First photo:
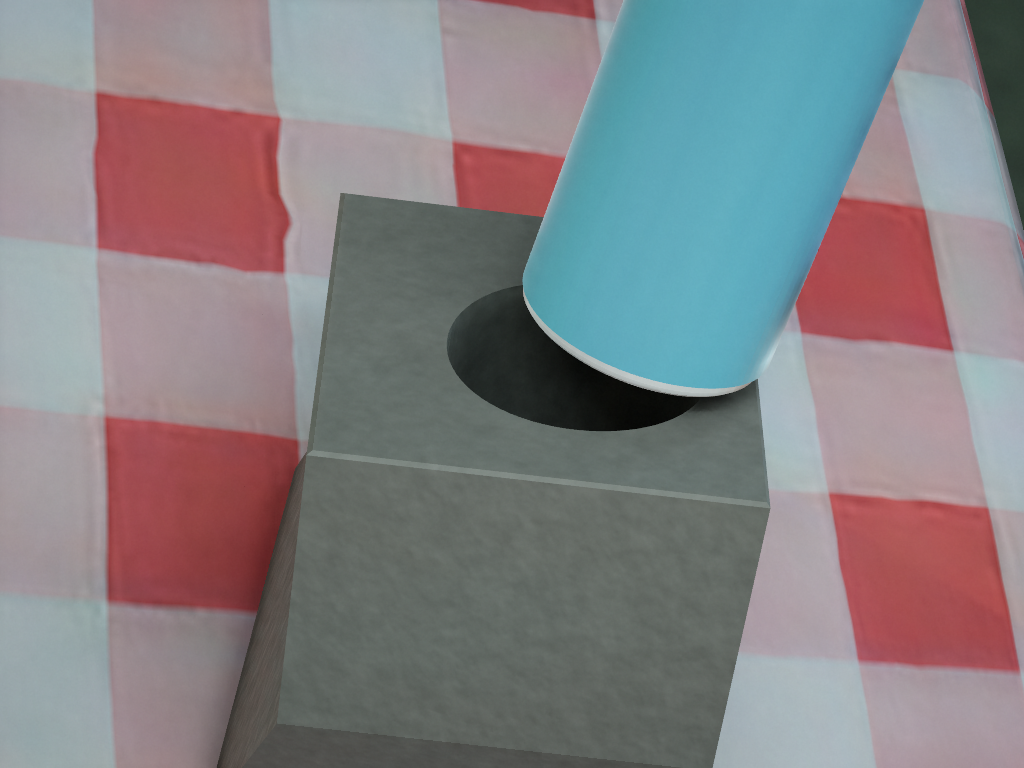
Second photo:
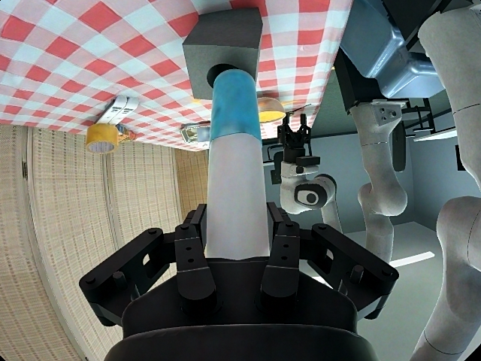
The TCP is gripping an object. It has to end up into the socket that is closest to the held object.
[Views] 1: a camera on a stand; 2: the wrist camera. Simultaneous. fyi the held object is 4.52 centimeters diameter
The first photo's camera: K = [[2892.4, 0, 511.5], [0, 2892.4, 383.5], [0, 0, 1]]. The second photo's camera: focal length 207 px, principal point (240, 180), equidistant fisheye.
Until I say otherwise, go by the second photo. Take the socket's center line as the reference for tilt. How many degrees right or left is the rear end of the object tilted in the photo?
9.4° right.

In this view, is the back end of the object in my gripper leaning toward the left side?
No

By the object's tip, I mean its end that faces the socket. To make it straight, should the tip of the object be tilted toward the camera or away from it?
The tip should be tilted 5.3° toward the camera.

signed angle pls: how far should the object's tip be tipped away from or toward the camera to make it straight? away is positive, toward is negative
-5.3°

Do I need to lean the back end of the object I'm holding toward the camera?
No.

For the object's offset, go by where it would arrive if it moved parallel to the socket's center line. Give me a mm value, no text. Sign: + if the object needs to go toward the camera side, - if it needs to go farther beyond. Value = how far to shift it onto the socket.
-2.5

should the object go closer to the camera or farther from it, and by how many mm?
farther from the camera, 2.5 mm

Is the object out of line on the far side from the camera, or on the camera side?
On the camera side, 2.5 mm.

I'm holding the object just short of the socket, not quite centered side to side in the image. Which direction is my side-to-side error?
Rightward.
